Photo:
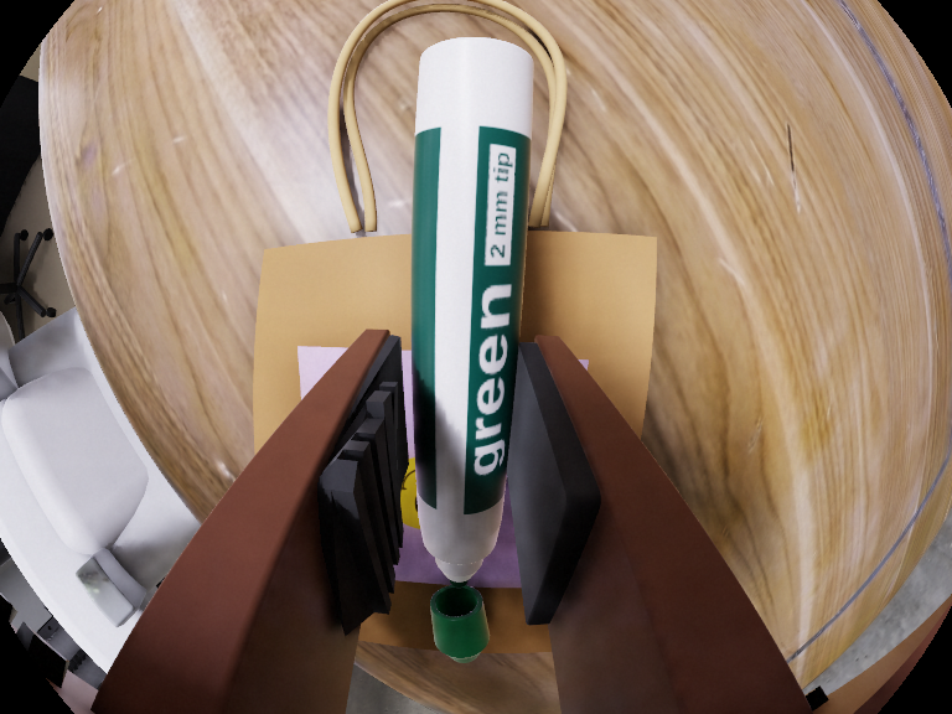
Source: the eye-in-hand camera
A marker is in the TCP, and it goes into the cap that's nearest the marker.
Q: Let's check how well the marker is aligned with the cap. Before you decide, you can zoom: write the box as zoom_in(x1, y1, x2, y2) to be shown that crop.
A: zoom_in(370, 490, 560, 680)
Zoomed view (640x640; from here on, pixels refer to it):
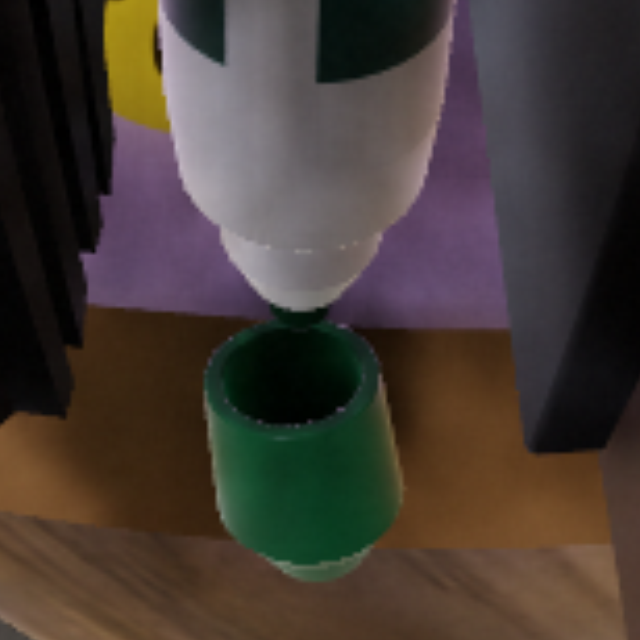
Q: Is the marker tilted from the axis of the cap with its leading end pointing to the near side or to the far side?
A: Far side
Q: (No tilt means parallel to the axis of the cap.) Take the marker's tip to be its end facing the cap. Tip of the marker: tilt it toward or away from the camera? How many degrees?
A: Toward, 11.7°
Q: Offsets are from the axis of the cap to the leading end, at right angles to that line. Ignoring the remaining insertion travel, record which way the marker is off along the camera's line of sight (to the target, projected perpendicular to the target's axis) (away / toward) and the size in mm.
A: Toward, 6 mm
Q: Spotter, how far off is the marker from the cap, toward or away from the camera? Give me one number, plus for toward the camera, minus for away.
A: +6 mm
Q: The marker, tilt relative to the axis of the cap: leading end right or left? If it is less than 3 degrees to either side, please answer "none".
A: Left
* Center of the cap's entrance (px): (291, 373)
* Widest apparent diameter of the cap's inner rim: 140 px
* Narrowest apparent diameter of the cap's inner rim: 96 px
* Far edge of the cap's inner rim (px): (284, 327)
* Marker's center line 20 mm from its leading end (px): (302, 168)
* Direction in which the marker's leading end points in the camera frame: [-0.04, 0.94, 0.35]
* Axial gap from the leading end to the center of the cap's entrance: 12 mm
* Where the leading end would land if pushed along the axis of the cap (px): (312, 417)
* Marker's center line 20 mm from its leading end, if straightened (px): (273, 132)
